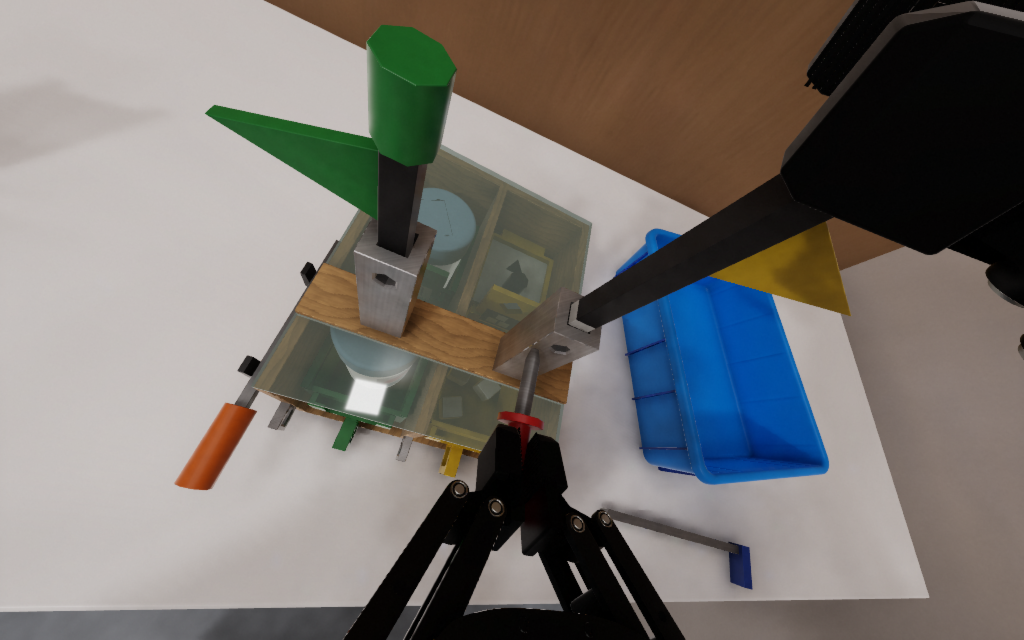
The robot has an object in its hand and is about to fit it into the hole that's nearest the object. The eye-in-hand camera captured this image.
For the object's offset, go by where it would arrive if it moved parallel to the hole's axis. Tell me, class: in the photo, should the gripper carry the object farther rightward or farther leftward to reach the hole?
It should carry it farther rightward.
